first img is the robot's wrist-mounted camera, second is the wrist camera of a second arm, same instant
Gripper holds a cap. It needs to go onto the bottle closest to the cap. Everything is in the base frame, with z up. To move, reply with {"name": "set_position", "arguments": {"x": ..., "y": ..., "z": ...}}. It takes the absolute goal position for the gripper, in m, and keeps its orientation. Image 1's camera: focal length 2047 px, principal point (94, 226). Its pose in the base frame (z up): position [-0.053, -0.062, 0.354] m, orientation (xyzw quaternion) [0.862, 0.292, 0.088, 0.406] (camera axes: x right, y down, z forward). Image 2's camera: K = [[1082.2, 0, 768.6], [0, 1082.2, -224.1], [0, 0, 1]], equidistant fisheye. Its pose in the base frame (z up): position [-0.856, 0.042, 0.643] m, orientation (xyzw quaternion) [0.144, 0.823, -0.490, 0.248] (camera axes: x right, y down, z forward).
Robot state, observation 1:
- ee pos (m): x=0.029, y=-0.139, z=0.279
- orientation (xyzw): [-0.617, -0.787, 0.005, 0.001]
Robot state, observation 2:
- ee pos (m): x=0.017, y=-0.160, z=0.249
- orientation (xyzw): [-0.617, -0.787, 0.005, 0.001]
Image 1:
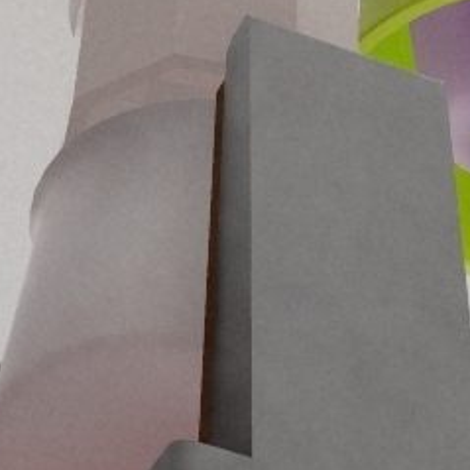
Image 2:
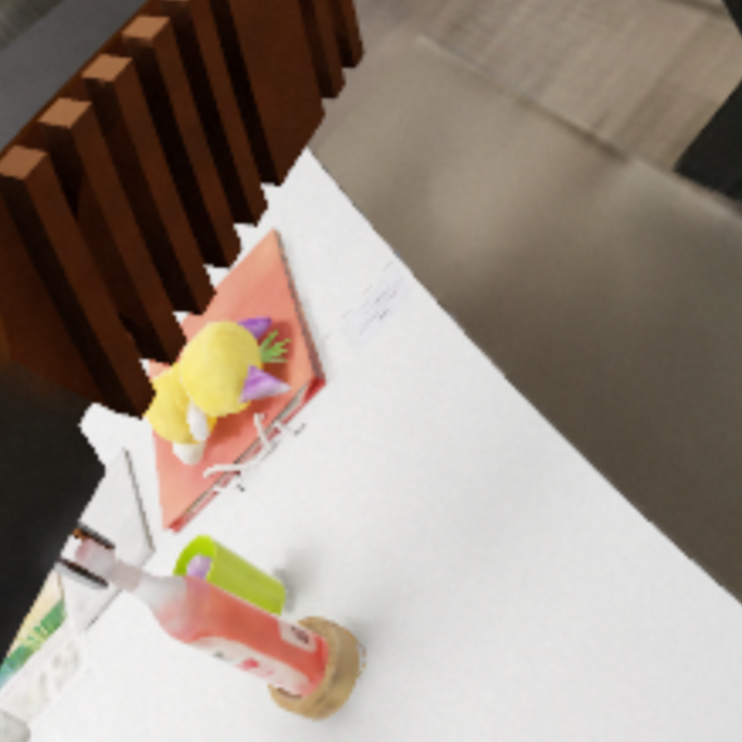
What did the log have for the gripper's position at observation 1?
x=0.029, y=-0.139, z=0.279
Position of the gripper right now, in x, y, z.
x=0.017, y=-0.160, z=0.249
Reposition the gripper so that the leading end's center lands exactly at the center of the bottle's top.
{"name": "set_position", "arguments": {"x": 0.015, "y": -0.161, "z": 0.240}}
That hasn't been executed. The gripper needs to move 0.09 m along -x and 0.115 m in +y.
{"name": "set_position", "arguments": {"x": -0.073, "y": -0.045, "z": 0.249}}
